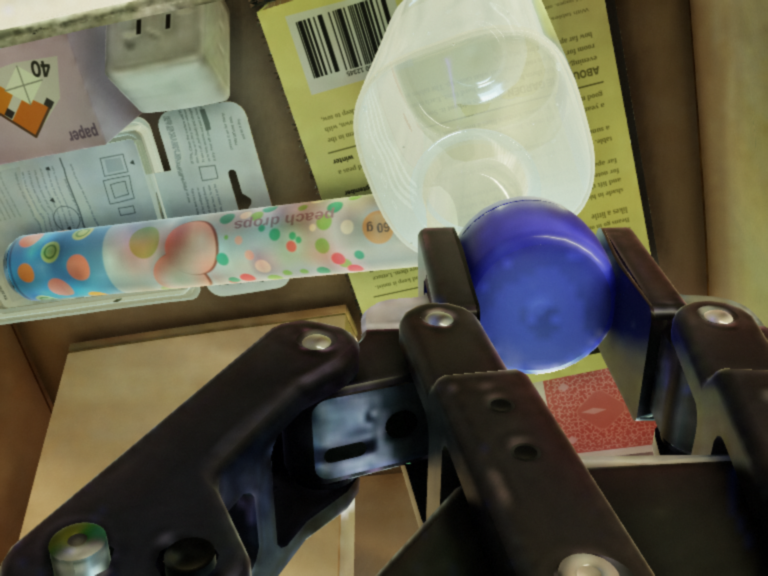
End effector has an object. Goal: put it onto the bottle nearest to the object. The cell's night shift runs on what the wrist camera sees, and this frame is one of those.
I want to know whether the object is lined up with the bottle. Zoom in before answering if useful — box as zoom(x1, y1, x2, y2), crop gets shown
zoom(370, 60, 690, 380)
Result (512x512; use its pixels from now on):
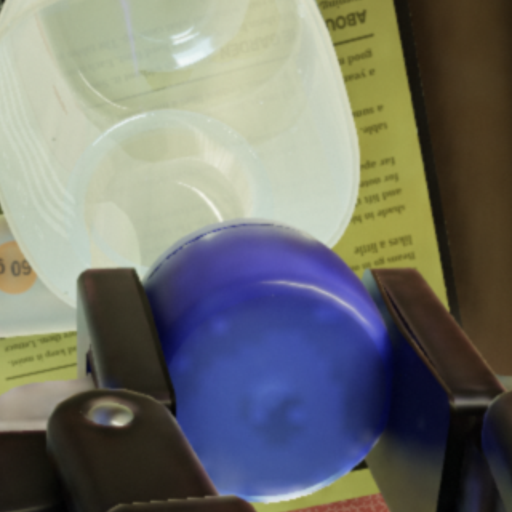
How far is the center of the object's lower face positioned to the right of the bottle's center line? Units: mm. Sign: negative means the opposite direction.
9
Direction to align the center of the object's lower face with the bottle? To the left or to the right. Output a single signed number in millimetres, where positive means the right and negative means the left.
-9
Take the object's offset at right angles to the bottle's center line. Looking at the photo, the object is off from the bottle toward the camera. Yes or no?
Yes
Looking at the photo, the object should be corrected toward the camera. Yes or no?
No
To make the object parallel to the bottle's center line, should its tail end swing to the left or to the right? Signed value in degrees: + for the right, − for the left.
-7.3
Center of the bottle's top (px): (167, 258)
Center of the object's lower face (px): (239, 321)
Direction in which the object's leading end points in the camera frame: [-0.03, -0.43, 0.90]
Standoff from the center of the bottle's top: 28 mm
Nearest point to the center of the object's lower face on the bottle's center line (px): (168, 347)
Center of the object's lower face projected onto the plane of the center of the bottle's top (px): (230, 235)
